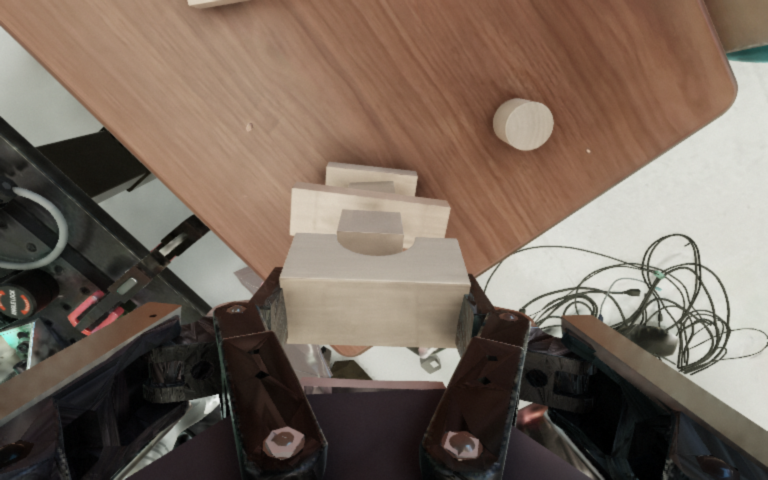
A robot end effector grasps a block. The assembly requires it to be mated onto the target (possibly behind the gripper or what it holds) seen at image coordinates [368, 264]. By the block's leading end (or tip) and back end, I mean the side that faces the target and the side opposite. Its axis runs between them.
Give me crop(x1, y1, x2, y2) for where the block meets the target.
crop(250, 120, 490, 360)
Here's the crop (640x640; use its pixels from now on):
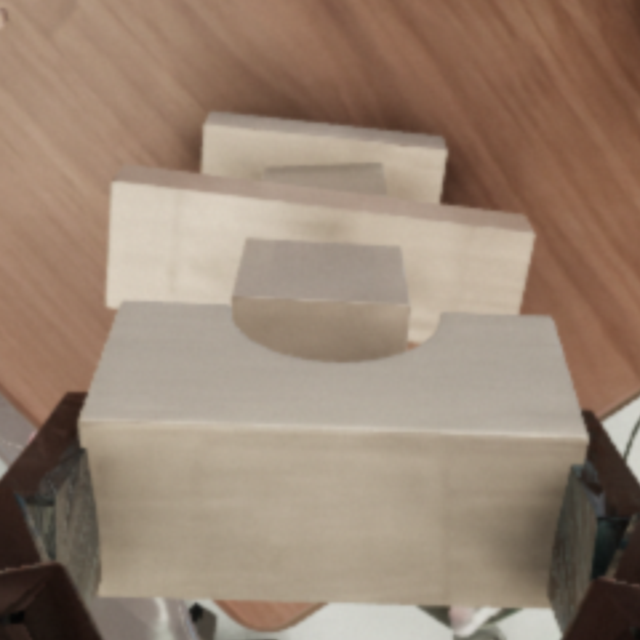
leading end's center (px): x=334, y=390
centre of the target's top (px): x=316, y=384
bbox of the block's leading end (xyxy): [119, 298, 553, 474]
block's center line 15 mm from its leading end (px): x=332, y=454
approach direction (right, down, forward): [-0.01, -0.39, 0.92]
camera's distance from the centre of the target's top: 18.2 cm
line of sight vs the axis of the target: 26.2°
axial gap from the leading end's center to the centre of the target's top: 1.83 cm
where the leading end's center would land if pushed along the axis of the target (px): x=334, y=340
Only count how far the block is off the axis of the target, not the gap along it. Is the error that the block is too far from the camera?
No
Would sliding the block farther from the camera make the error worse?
No
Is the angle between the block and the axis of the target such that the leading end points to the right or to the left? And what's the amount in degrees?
0.3° right
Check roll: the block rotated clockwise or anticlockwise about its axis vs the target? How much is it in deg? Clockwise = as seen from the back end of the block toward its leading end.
1.0° anticlockwise
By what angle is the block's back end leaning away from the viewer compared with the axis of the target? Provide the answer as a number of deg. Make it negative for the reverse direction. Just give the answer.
8.9
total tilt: 8.9°
